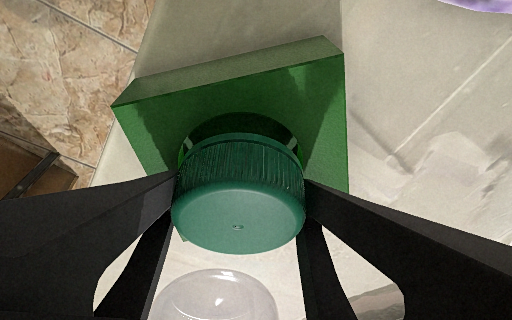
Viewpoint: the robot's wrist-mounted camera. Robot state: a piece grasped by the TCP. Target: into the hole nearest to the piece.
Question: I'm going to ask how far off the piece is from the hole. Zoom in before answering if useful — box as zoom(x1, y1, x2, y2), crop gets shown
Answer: zoom(130, 70, 340, 280)
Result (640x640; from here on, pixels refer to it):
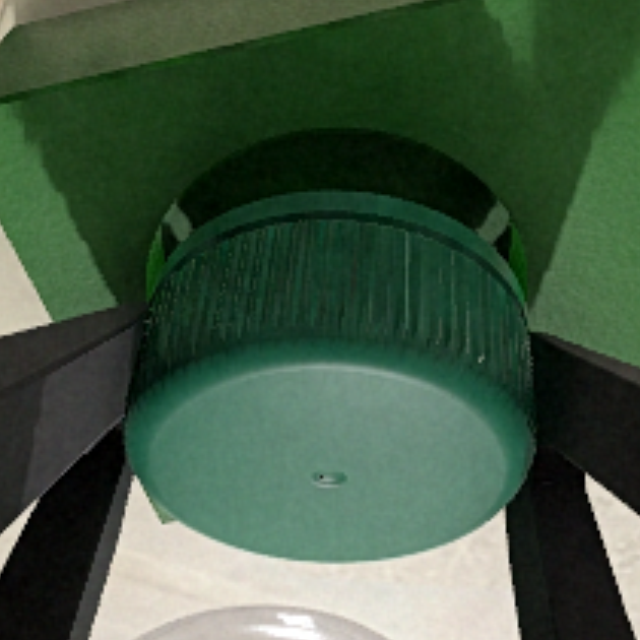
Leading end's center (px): (339,333)
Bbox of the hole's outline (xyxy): [147, 127, 526, 437]
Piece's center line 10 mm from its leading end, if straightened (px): (340,391)
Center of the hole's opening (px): (339,301)

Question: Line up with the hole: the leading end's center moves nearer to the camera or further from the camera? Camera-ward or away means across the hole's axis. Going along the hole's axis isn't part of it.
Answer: Nearer

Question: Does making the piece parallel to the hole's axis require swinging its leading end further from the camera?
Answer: Yes

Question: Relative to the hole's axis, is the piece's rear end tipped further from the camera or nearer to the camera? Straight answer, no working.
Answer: Further
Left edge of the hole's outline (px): (147,303)

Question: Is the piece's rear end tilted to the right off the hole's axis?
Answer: No
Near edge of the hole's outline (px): (336,127)
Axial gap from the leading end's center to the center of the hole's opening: 5.4 mm
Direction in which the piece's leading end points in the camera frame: [0.00, -0.71, 0.70]
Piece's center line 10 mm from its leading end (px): (336,404)
